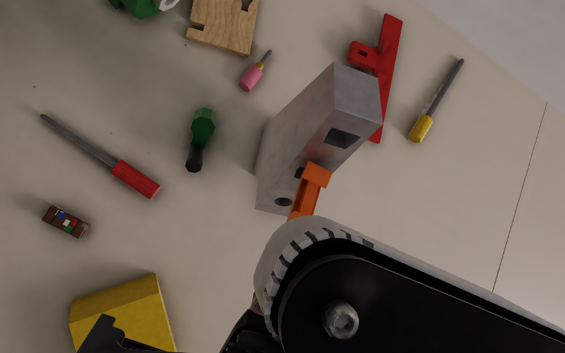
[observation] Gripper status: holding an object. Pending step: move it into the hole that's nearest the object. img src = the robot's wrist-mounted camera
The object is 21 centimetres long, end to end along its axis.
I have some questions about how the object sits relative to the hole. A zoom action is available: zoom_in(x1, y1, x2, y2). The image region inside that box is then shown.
zoom_in(270, 130, 370, 230)
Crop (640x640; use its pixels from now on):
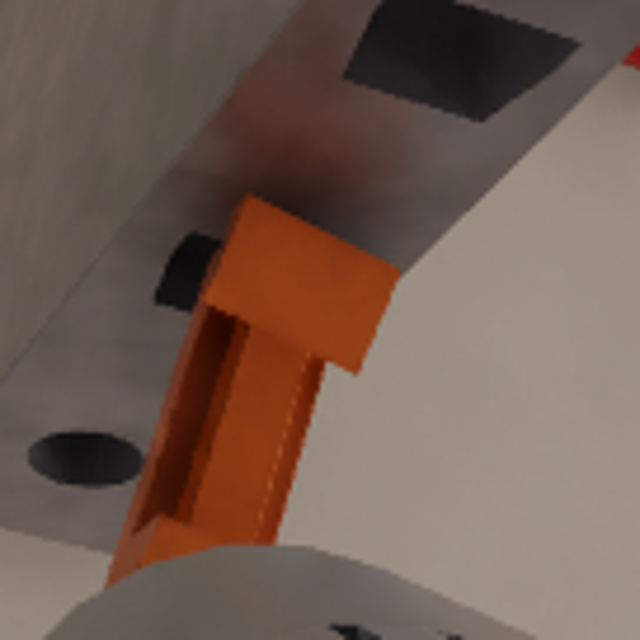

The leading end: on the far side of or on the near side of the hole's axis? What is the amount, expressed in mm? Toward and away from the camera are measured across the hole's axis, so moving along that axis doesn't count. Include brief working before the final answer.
Leading end at [296, 259], hole at [242, 287]
Gap along the axis ≈ 4.2 mm
Pushed straight in, it lands at [297, 229]
Its miss has a component of 59.3 px to the near side
Scale that way ≈ 4.56 px/mm
Offset = 59.3 / 4.56 = 13.0 mm
Final answer: 13.0 mm to the near side

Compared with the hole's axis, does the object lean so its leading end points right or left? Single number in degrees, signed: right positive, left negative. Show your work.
Leading end at [296, 259]
30 mm back along its center line: [231, 477]
If it were straight, that would be at [293, 488]
The difference has a component of 62.2 px left
At about 9.14 px/mm, that's 62.2 / 9.14 = 6.8 mm
Its tail end leans asin(6.8 / 30) = 13° that way, so its leading end points right
Final answer: 13

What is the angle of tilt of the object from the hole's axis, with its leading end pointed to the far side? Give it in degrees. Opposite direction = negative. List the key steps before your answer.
If it were straight, the object would be seen about 57° from end-on
It's seen about 57° from end-on
Its tail end leans 57 - 57 = 0°
Final answer: 0

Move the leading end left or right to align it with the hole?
left

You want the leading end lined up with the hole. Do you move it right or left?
left
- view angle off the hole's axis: 58°
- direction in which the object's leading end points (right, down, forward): [0.29, -0.81, 0.51]
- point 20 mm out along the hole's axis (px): [238, 430]
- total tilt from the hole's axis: 13°
